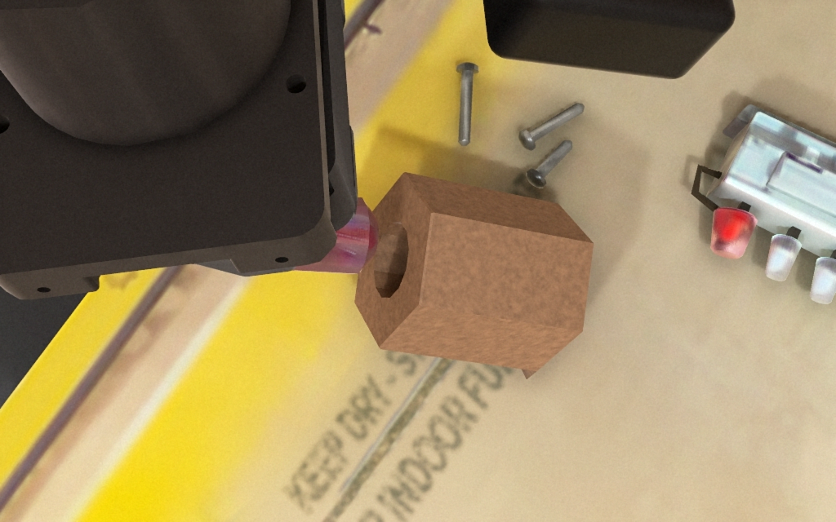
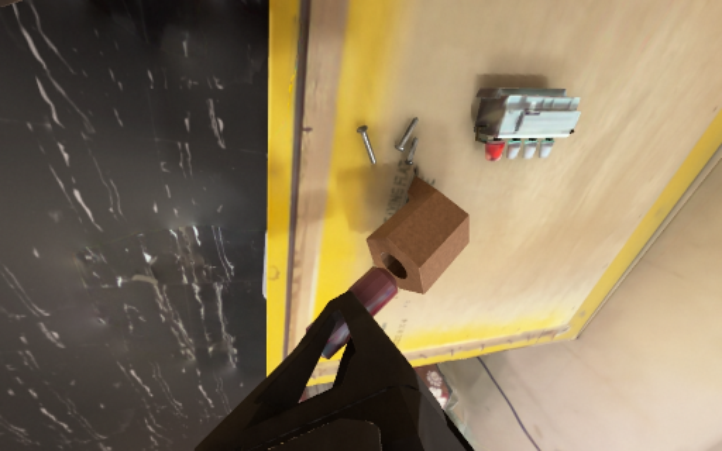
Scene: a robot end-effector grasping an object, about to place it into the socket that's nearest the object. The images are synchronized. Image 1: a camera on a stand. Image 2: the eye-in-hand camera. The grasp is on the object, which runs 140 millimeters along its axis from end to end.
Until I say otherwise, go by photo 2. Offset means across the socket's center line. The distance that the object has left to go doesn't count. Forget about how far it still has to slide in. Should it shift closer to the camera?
No
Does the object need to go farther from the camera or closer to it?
Farther from the camera, by 7.3 mm.
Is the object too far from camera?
No
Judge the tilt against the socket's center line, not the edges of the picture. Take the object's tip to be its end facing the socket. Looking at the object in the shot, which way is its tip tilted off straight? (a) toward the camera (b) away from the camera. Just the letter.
a
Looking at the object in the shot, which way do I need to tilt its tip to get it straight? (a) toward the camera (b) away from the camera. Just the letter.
b
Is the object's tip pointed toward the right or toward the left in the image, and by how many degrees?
Toward the right, 2°
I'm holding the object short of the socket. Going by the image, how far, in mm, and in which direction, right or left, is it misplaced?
2.5 mm, right
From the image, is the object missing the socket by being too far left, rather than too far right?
No
